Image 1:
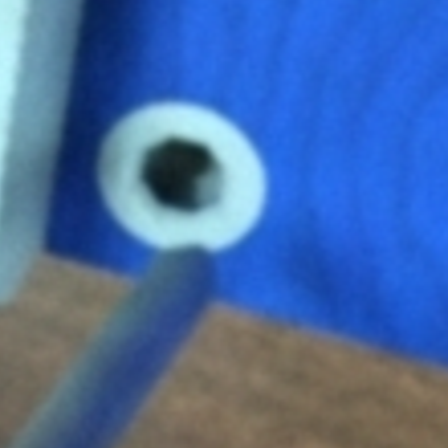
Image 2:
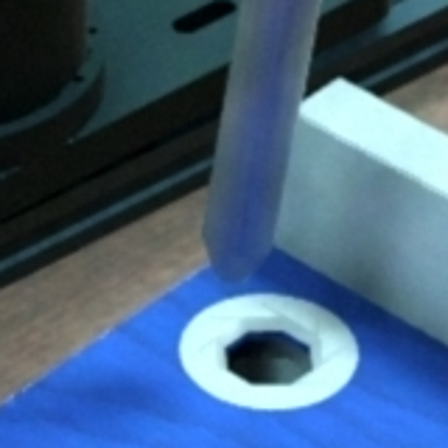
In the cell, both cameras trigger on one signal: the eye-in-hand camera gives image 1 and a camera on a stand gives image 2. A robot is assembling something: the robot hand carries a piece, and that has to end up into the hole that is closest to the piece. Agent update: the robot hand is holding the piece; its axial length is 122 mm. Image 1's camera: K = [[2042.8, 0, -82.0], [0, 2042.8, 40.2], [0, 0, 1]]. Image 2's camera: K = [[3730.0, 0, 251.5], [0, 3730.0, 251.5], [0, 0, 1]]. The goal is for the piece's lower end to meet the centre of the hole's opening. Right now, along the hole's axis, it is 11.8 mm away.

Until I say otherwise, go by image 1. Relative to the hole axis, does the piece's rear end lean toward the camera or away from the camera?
Toward
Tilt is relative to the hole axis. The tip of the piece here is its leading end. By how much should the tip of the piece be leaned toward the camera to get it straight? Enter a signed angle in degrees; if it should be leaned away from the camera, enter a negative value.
2°
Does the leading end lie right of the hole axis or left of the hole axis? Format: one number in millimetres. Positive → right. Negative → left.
5
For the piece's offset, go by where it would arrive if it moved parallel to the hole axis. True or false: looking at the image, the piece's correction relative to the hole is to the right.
False
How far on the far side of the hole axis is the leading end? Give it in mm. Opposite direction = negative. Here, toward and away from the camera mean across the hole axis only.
1
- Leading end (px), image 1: (199,257)
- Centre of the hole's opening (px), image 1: (180,179)
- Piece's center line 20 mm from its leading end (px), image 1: (135,347)
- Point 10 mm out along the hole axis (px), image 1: (159,224)
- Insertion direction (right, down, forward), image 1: [0.32, -0.41, 0.85]
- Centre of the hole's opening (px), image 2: (269,350)
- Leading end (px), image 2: (231,276)
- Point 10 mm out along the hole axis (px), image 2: (273,274)
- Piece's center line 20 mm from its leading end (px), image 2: (261,109)
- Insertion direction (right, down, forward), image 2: [-0.04, 0.78, 0.62]
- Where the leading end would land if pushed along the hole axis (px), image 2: (227,367)
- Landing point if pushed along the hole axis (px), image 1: (222,202)
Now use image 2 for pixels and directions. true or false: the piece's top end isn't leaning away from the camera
false
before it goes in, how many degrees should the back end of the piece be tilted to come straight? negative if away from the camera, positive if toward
+3°
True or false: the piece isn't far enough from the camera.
True
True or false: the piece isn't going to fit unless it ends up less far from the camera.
False
